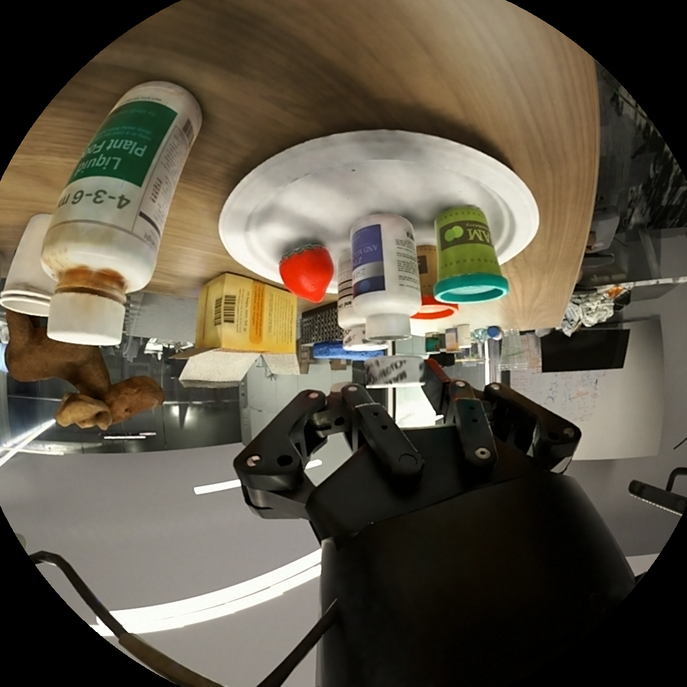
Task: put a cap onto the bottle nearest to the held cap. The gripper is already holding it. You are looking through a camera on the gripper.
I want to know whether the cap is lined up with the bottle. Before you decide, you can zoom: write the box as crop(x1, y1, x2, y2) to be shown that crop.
crop(330, 310, 440, 420)
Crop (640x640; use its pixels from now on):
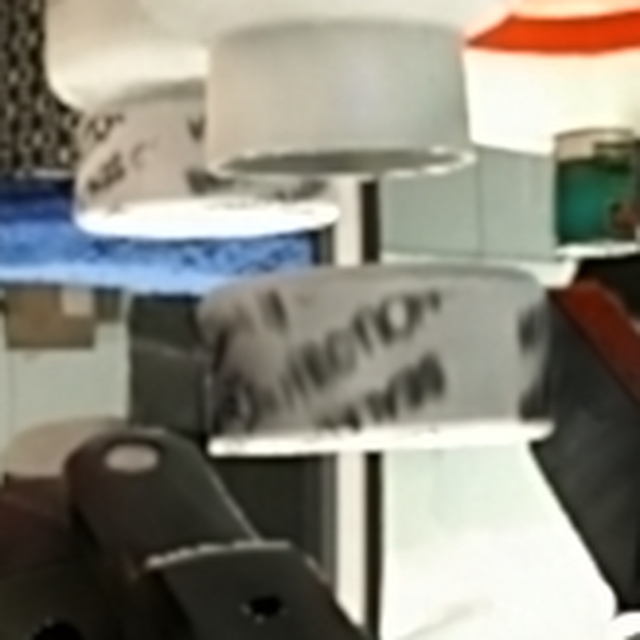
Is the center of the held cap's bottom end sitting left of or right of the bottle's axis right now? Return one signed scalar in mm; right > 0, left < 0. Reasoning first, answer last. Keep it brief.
Leading end at [371, 284], bottle at [340, 165]
Gap along the axis ≈ 13.7 mm
Pushed straight on, it lands at [367, 160]
Its miss has a component of 27.4 px right
Scale that way ≈ 8.88 px/mm
Offset = 27.4 / 8.88 = 3.1 mm
Answer: 3.1
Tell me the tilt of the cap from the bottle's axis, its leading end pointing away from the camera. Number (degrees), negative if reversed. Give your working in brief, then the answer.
If it were straight, the cap would be seen about 88° from end-on
It's seen about 83° from end-on
Its tail end leans 88 - 83 = 5° closer to the camera, so its leading end points farther from the camera
Answer: 5
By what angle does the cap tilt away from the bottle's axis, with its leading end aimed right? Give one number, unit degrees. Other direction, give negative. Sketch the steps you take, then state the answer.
Leading end at [371, 284]
10 mm back along its center line: [375, 374]
If it were straight, that would be at [373, 375]
The difference has a component of 1.9 px right
At about 9.07 px/mm, that's 1.9 / 9.07 = 0.2 mm
Its tail end leans asin(0.2 / 10) = 1° that way, so its leading end points left
Answer: -1
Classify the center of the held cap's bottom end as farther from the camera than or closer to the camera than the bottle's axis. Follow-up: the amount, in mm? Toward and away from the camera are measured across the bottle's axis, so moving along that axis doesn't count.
Unclear from this view: probably between 17.0 mm closer and 1.0 mm closer. I'd look again from closer, or from another side.
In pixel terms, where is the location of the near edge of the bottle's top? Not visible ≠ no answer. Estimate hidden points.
[338, 148]
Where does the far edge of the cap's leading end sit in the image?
[370, 302]
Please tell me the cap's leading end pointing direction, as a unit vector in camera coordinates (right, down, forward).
[-0.02, -0.98, 0.18]
